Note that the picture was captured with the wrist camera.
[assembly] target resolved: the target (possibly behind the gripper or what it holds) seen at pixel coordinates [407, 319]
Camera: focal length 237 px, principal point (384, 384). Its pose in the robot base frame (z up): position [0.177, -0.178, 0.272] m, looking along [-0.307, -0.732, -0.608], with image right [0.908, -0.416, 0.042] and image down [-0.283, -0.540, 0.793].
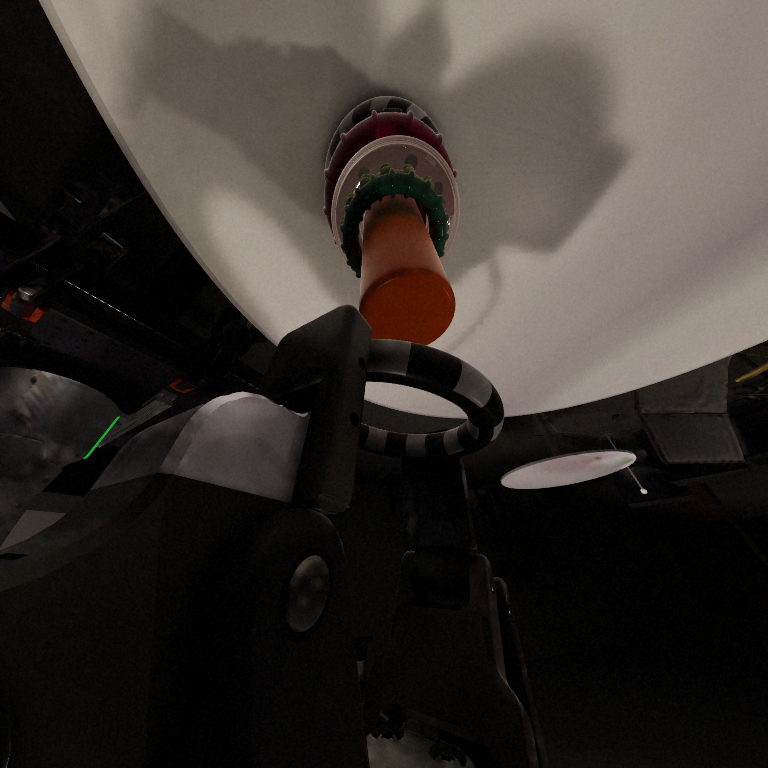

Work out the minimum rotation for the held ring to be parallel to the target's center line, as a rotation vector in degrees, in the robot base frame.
[2, 13, 0]
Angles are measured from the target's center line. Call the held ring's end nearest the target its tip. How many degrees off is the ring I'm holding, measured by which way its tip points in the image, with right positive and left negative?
13°
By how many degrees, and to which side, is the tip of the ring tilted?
13° to the right
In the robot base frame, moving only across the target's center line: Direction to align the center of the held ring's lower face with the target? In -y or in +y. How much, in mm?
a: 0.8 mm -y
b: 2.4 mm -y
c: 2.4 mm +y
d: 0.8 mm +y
b
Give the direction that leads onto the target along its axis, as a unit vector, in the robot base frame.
[0.00, 0.00, -1.00]
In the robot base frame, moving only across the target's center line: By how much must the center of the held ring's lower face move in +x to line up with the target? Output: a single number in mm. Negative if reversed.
7.4
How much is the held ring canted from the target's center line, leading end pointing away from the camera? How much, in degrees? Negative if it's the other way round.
-2
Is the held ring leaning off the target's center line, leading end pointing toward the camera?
Yes
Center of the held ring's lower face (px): (396, 401)
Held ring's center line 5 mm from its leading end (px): (393, 415)
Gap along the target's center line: 39.9 mm
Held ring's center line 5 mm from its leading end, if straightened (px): (397, 415)
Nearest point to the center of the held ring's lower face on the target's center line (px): (420, 399)
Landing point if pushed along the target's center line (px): (389, 321)
